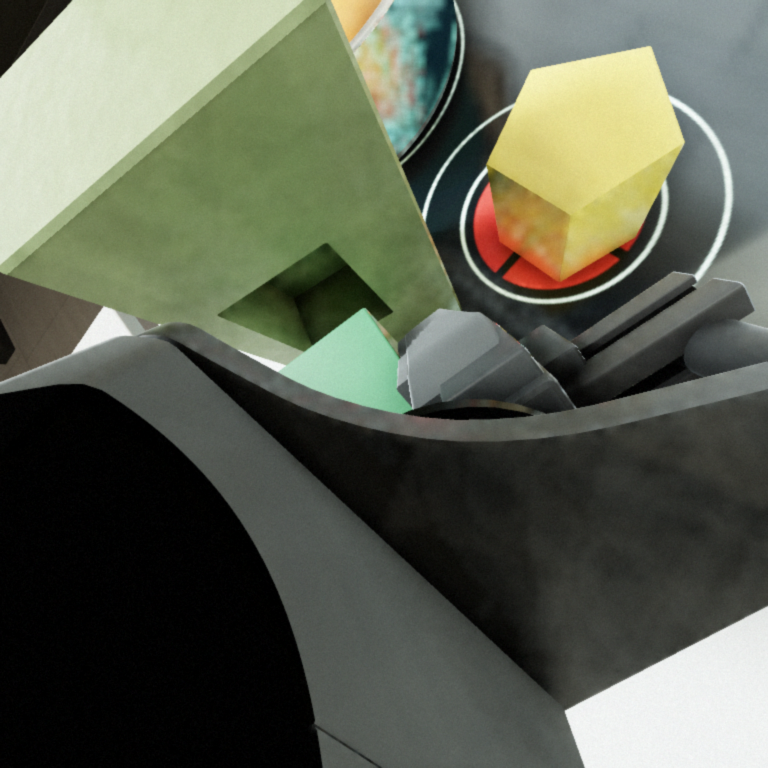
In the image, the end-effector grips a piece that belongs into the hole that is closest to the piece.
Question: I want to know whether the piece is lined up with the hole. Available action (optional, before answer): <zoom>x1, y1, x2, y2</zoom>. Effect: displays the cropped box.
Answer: <zoom>120, 160, 420, 460</zoom>
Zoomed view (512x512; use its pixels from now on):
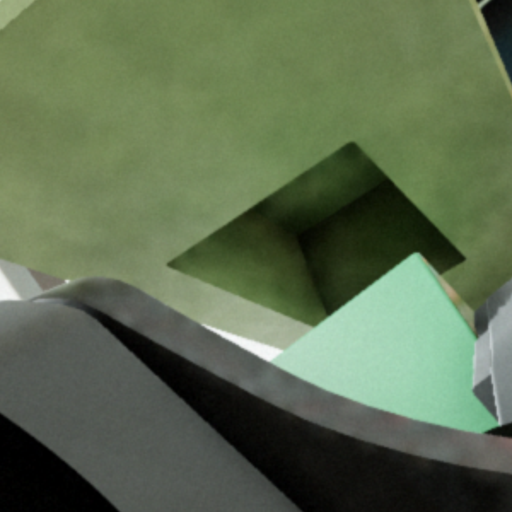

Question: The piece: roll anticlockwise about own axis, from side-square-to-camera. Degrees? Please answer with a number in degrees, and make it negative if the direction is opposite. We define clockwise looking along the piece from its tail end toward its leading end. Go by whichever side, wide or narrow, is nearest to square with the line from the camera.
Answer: 11

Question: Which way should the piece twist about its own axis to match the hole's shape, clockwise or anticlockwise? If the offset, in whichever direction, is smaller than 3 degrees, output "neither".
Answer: anticlockwise

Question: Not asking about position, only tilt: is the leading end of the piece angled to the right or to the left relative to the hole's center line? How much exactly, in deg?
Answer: left, 10 degrees

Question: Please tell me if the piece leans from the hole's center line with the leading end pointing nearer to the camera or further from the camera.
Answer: nearer

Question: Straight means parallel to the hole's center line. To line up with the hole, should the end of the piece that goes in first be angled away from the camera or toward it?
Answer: away

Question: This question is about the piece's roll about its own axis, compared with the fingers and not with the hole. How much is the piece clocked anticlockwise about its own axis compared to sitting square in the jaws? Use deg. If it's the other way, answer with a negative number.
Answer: -8
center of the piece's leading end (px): (378, 343)
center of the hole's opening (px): (341, 261)
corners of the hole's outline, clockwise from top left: (164, 265), (352, 139), (467, 259), (334, 336)
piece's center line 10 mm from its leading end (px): (417, 401)
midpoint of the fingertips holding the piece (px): (453, 415)
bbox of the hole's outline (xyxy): [164, 139, 467, 336]
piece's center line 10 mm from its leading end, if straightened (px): (405, 406)
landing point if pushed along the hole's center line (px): (345, 261)
